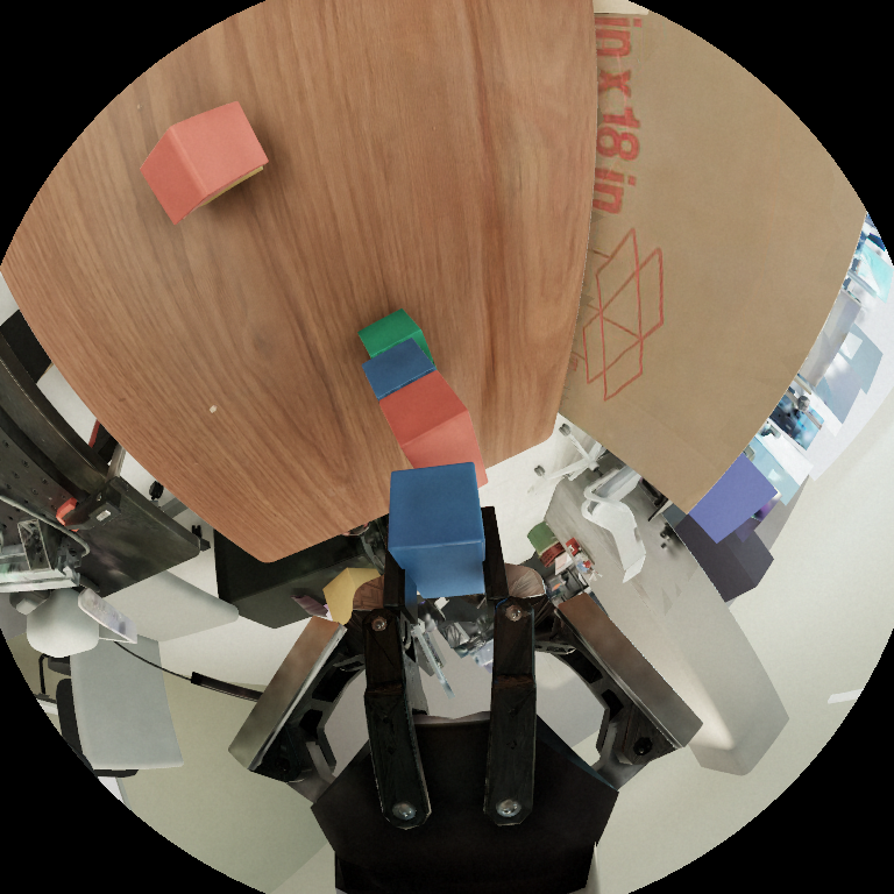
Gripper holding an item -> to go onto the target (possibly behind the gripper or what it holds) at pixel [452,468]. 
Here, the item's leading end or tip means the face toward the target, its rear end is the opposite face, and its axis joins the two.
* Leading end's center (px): (442, 508)
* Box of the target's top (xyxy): [399, 409, 489, 510]
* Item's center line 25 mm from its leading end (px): (446, 566)
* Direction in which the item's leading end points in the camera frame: [-0.07, -0.76, 0.65]
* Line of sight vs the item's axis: 60 deg

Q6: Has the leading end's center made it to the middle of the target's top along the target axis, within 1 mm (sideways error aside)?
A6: No
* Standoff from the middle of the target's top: 16.0 mm
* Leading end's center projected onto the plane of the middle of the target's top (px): (426, 479)

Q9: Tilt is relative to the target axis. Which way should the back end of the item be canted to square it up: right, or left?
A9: It should be canted right.

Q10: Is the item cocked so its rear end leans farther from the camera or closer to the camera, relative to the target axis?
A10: Closer

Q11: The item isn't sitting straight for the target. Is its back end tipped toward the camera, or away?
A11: Toward

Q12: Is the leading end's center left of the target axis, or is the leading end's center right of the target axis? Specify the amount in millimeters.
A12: Left, 12.2 mm

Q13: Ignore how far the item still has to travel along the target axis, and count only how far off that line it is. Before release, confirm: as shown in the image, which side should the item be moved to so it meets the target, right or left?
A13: Right

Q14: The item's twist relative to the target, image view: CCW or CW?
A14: CW

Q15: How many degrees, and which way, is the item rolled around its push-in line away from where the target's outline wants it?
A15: 8° clockwise.
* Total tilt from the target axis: 22 deg
